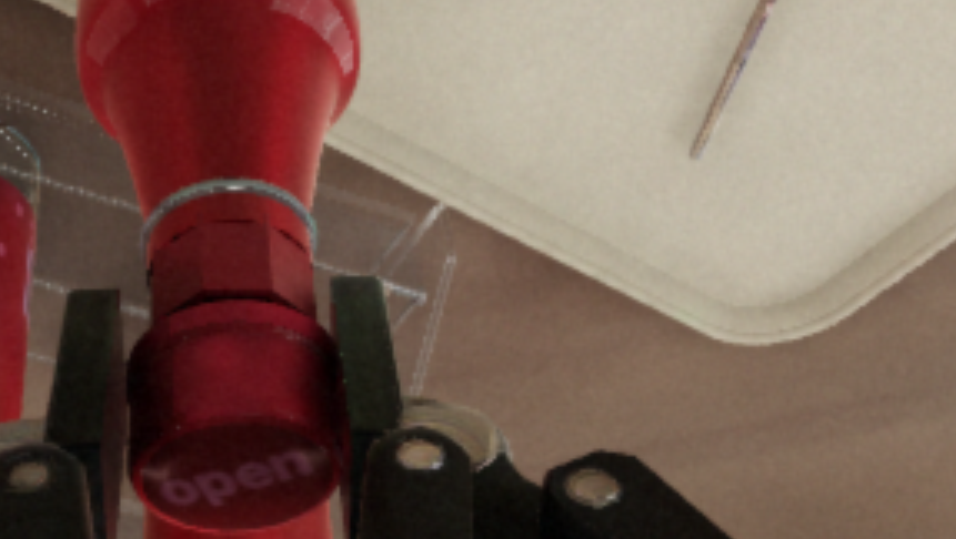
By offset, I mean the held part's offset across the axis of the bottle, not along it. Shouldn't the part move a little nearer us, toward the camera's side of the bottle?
Yes
